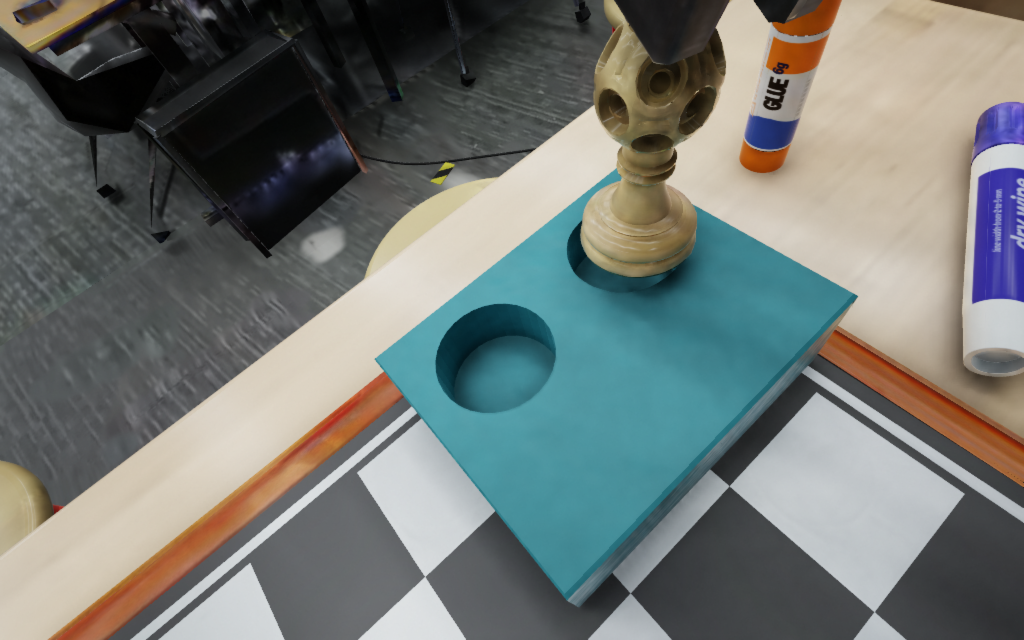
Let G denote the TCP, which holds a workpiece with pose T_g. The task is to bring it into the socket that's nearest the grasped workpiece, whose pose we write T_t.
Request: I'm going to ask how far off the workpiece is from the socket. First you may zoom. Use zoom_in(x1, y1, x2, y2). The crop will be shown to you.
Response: zoom_in(490, 40, 880, 430)
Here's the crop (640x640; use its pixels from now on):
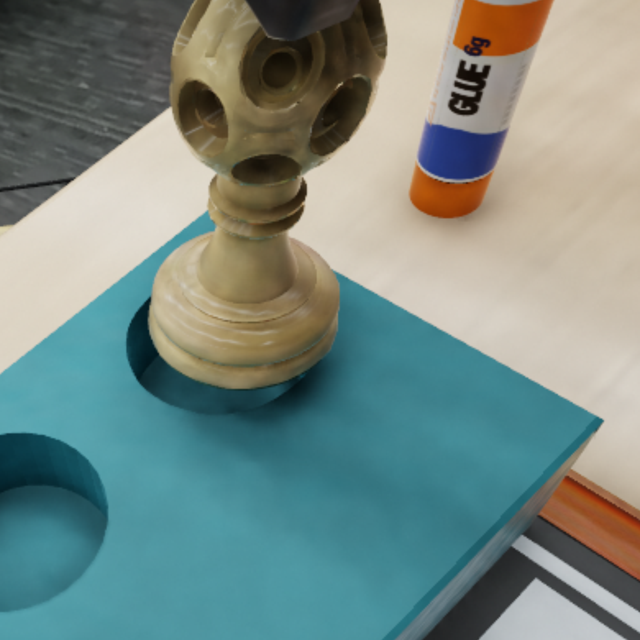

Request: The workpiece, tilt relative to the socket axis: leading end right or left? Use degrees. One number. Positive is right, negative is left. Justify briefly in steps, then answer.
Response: Leading end at (240, 323)
30 mm back along its center line: (258, 168)
If it were straight, that would be at (245, 177)
The difference has a component of 12.4 px right
At about 7.57 px/mm, that's 12.4 / 7.57 = 1.6 mm
Its top leans asin(1.6 / 30) = 3° that way, so its leading end points left
=> -3

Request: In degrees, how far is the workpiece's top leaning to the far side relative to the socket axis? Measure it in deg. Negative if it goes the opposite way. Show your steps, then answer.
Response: If it were straight, the workpiece would be seen about 41° from end-on
It's seen about 44° from end-on
Its top leans 44 - 41 = 3° to the far side, so its leading end points to the near side
=> +3

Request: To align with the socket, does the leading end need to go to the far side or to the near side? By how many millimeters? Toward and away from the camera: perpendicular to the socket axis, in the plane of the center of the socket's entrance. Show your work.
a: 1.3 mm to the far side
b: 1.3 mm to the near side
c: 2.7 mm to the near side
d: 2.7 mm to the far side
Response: Leading end at (240, 323), socket at (218, 338)
Gap along the axis ≈ 6.9 mm
Pushed straight in, it lands at (239, 349)
Its miss has a component of 12.0 px to the near side
Scale that way ≈ 4.41 px/mm
Offset = 12.0 / 4.41 = 2.7 mm
=> d
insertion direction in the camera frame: [0.18, 0.53, 0.83]
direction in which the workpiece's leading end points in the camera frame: [0.12, 0.57, 0.81]
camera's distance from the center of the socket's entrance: 14.8 cm
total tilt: 4°
